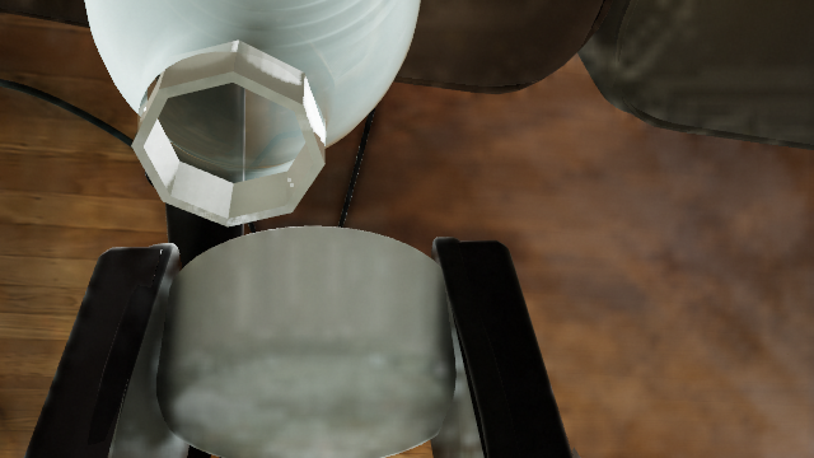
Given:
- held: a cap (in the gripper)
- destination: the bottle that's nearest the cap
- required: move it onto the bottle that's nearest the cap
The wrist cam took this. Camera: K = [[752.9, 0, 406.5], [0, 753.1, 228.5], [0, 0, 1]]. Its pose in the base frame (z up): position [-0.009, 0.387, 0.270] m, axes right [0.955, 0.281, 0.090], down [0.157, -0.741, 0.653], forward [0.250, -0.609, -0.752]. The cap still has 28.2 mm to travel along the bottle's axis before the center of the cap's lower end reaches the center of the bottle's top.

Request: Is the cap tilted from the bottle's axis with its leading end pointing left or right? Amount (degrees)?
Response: 1° left
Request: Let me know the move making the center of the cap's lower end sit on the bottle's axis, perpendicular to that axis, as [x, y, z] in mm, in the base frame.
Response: [-10.7, -2.8, 0.0]
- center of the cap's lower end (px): [314, 309]
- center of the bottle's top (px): [230, 155]
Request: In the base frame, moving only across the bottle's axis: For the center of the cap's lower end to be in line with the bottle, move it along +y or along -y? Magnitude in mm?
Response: 2.8 mm -y
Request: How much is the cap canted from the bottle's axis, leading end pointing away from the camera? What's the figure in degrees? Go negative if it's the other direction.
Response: -12
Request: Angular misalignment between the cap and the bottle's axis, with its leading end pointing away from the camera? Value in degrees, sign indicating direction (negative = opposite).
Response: -12
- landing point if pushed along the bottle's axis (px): [315, 153]
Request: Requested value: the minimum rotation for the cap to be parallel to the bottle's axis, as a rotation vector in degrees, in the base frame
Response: [-12, -2, 0]
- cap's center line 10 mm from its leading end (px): [314, 399]
